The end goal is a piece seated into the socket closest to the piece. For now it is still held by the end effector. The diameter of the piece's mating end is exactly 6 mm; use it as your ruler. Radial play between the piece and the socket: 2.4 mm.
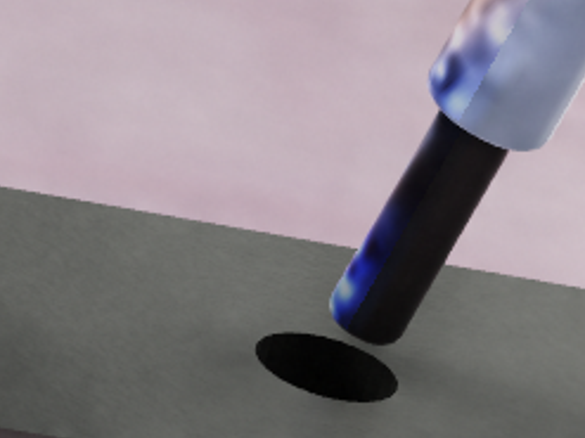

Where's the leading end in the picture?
(359, 328)

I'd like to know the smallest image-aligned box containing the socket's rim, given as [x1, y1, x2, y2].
[255, 332, 398, 402]

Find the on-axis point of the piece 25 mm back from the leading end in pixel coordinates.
(519, 52)

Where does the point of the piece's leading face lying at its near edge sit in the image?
(354, 343)

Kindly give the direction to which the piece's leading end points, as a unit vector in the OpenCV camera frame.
[-0.47, 0.81, 0.36]

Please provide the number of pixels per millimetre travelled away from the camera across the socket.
5.4

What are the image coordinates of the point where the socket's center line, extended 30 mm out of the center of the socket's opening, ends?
(436, 0)

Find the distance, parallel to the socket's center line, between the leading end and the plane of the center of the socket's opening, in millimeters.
2 mm

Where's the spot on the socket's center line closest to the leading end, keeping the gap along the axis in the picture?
(333, 344)

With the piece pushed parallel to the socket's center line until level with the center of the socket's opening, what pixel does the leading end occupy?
(352, 350)

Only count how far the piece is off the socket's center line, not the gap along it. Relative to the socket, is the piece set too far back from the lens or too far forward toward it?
Too far back from the lens, 4 mm.

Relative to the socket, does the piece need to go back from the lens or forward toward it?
Forward toward the lens, 4 mm.

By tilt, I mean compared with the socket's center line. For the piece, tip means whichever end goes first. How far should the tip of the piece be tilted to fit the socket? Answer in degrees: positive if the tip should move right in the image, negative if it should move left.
+12.5°

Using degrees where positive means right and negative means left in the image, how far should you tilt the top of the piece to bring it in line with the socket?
-12.5°

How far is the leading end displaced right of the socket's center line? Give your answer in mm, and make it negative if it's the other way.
+1
